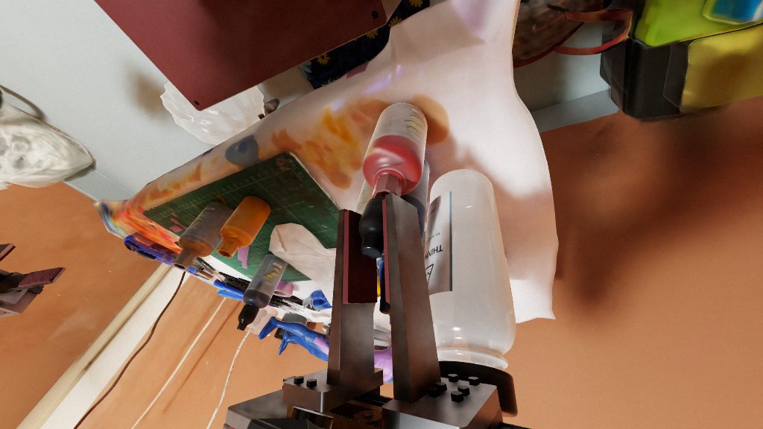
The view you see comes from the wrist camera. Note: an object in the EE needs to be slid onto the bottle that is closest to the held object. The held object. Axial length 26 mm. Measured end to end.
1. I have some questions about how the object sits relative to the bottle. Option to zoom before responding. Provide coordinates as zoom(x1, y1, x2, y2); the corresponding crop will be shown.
zoom(340, 180, 440, 280)
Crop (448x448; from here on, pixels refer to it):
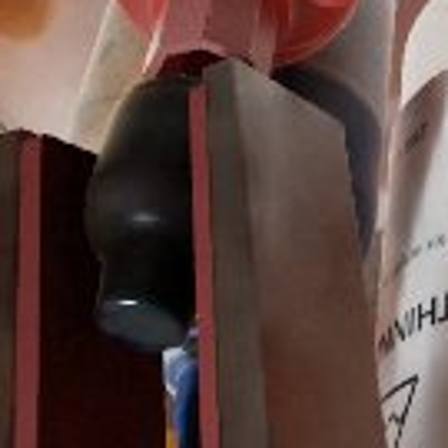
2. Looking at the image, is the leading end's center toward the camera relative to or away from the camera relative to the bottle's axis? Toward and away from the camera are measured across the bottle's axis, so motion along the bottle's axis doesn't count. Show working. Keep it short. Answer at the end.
Leading end at (194, 131), bottle at (203, 85)
Gap along the axis ≈ 5.5 mm
Pushed straight on, it lands at (202, 96)
Its miss has a component of 10.9 px away from the camera
Scale that way ≈ 5.85 px/mm
Offset = 10.9 / 5.85 = 1.9 mm
Answer: Away
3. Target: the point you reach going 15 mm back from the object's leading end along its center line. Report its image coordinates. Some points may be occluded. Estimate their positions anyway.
(166, 238)
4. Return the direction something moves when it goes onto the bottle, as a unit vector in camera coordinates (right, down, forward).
[0.18, -0.75, 0.64]
